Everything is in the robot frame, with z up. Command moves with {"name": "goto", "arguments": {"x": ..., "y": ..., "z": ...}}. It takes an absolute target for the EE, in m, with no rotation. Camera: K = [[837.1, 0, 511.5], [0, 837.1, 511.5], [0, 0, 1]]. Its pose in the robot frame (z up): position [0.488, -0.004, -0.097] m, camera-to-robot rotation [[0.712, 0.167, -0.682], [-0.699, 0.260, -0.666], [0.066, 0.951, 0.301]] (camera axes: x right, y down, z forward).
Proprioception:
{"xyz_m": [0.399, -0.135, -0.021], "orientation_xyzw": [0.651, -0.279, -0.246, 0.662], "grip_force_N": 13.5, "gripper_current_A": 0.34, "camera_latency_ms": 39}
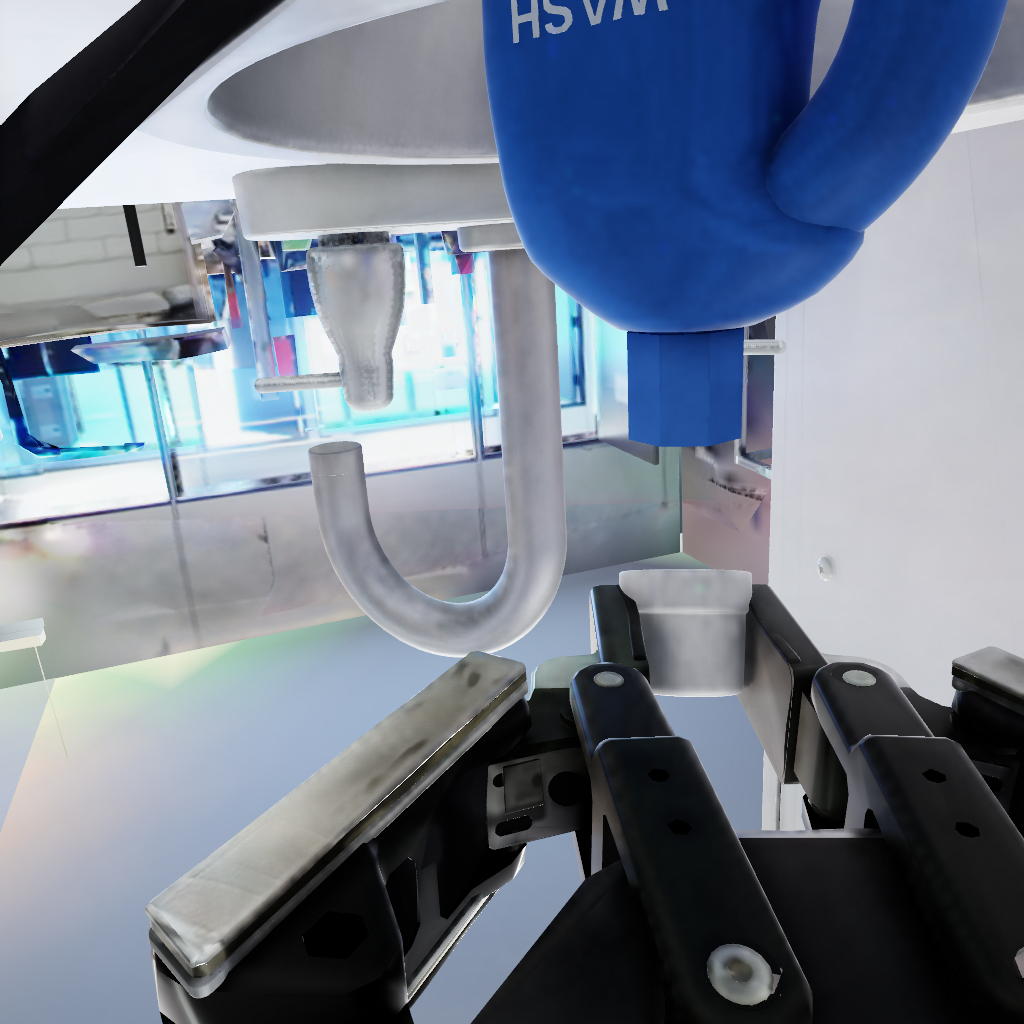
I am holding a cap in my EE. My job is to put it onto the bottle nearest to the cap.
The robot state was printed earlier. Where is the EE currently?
[0.399, -0.135, -0.021]
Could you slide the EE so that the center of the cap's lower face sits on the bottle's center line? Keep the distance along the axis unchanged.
{"name": "goto", "arguments": {"x": 0.404, "y": -0.127, "z": -0.021}}
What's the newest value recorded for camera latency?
39 ms
